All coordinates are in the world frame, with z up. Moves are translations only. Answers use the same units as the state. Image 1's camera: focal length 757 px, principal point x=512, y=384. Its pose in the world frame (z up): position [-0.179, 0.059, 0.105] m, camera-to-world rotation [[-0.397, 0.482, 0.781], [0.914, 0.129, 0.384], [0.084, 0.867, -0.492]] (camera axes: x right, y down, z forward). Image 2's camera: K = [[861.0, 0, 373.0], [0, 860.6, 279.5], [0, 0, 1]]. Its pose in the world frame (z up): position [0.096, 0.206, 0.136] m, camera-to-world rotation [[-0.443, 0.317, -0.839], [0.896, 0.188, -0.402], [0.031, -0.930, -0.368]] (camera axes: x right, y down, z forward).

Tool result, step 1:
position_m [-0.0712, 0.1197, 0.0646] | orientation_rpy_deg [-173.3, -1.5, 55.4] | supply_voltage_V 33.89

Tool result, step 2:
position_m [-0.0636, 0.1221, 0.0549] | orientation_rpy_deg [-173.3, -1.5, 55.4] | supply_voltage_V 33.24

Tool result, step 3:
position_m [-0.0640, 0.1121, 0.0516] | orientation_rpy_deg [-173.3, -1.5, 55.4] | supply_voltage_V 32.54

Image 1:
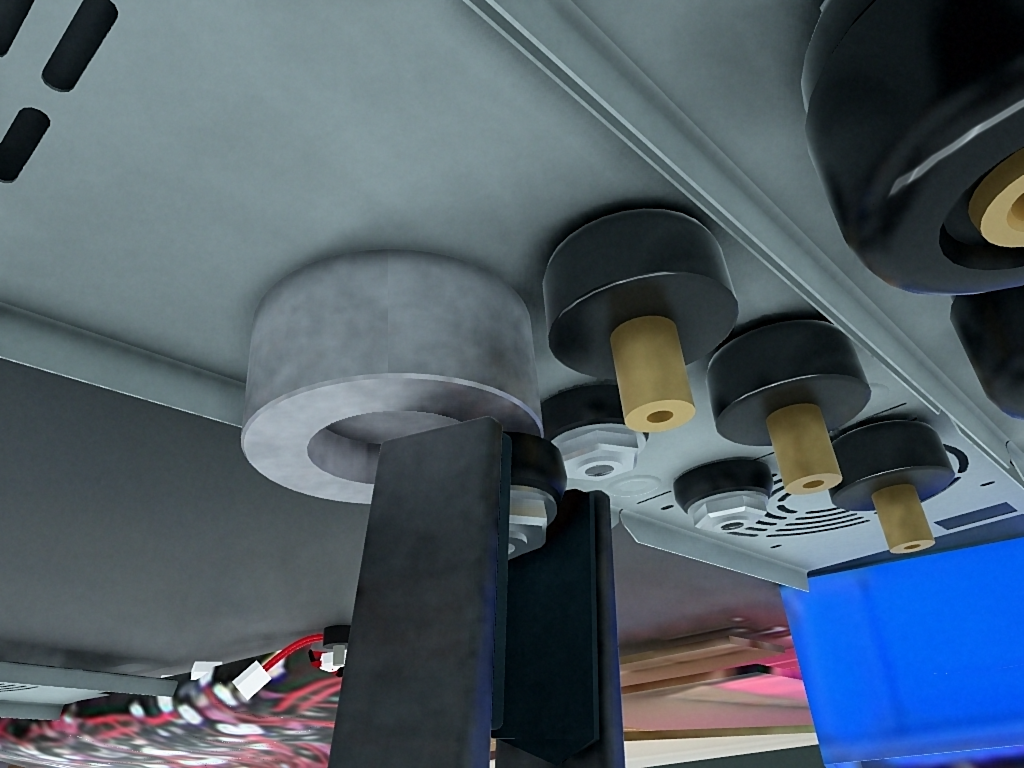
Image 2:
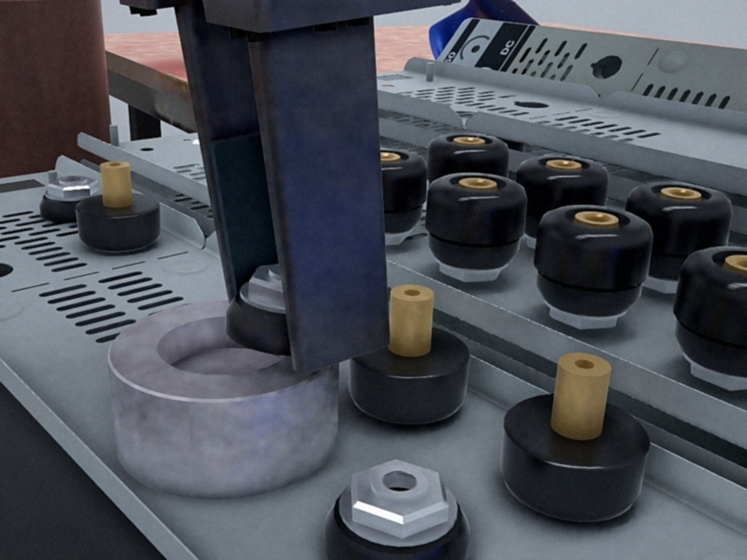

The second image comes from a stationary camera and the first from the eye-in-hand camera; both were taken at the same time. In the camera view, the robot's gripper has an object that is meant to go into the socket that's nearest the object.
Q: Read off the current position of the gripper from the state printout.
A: [-0.0640, 0.1121, 0.0516]

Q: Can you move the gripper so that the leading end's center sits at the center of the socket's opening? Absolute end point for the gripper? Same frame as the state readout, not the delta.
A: [-0.0595, 0.0971, 0.0467]
